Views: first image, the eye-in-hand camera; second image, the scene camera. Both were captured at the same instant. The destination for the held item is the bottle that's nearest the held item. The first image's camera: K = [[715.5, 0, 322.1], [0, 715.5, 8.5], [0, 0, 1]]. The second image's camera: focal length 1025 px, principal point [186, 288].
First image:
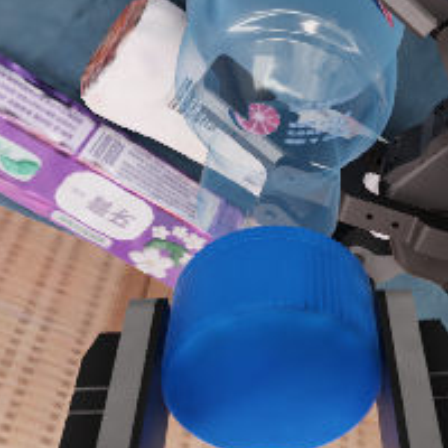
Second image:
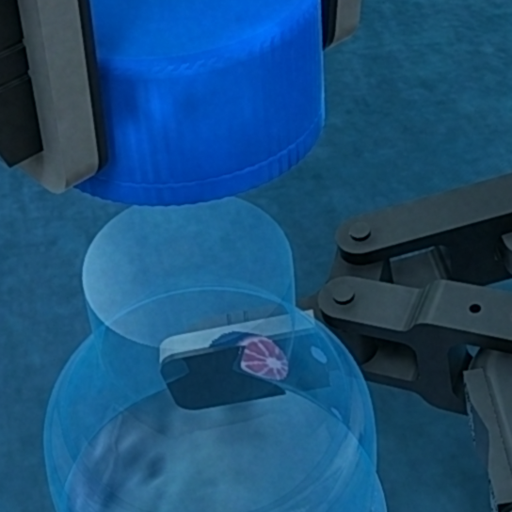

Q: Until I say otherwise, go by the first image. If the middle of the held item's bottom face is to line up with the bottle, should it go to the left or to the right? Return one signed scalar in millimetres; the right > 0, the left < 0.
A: -4
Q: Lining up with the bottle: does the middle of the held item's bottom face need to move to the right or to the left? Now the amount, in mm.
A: 4 mm left
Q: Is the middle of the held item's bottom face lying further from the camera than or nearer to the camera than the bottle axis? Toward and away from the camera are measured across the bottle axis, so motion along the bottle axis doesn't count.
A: Nearer
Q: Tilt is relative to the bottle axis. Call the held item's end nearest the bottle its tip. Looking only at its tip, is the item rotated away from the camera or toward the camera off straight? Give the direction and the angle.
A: Away from the camera, 9°
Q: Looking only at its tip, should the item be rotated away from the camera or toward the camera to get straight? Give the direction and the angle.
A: Toward the camera, 9°
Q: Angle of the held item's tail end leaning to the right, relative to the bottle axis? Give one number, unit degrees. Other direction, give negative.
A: 4
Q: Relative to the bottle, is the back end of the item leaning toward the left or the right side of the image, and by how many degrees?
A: Toward the right side, 4 degrees
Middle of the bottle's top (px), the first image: [266, 214]
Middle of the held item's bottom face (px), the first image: [273, 300]
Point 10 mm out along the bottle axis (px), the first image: [261, 250]
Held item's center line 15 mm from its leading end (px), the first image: [272, 364]
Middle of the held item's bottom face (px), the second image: [182, 125]
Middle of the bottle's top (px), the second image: [186, 264]
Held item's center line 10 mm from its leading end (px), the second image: [174, 62]
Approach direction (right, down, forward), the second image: [0.08, 0.64, 0.76]
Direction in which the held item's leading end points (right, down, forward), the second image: [0.11, 0.77, 0.63]
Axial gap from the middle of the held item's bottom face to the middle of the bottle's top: 24 mm
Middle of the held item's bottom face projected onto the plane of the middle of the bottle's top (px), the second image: [194, 240]
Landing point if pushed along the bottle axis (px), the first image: [284, 207]
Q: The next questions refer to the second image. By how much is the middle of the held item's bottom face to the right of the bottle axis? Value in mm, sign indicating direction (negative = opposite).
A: 2
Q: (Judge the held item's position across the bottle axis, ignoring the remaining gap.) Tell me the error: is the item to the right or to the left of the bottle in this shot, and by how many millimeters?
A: To the right, 2 millimeters
